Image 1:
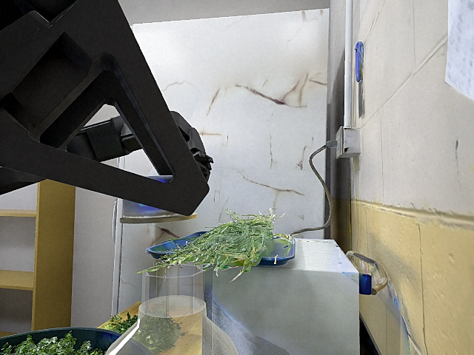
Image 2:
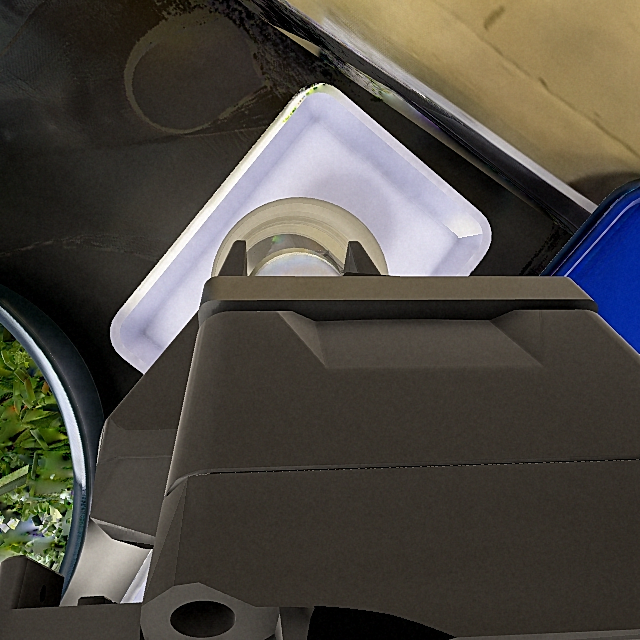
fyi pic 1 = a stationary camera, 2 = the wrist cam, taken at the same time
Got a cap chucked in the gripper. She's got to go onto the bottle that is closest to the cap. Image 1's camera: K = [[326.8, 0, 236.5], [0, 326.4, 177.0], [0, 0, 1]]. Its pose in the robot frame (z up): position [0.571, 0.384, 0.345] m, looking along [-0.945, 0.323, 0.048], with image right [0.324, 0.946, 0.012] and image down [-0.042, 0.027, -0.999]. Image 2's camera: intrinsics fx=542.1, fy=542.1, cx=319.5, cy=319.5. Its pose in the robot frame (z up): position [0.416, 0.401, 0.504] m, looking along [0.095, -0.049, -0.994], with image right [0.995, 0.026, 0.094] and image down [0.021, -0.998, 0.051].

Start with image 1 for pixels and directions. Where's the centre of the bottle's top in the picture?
(173, 270)
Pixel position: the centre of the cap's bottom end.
(159, 219)
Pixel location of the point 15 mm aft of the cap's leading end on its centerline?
(158, 184)
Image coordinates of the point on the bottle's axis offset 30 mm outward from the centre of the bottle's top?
(175, 197)
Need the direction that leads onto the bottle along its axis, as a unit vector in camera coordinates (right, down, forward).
[-0.01, 1.00, -0.05]
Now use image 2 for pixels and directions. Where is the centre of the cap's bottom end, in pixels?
(295, 300)
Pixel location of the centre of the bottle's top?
(316, 284)
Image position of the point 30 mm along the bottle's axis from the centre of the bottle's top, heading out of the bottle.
(325, 283)
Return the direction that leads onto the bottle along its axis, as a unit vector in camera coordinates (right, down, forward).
[-0.09, -0.05, 0.99]
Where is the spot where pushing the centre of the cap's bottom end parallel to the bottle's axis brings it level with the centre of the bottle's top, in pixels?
(292, 299)
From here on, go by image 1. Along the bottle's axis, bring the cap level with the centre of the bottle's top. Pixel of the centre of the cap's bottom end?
(158, 266)
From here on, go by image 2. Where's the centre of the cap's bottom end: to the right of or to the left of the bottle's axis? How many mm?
left, 8 mm
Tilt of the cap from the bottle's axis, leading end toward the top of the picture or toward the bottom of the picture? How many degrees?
up, 4°
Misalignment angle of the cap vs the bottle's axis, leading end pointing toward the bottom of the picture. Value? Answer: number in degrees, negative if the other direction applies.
-4
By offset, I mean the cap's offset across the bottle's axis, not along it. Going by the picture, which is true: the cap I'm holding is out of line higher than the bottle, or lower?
lower
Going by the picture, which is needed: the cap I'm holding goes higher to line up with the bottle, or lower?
higher
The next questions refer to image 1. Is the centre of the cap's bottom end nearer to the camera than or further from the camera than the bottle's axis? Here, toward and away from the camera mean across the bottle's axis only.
further
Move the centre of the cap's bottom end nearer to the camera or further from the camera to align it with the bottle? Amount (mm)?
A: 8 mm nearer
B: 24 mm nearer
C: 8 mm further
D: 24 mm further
A
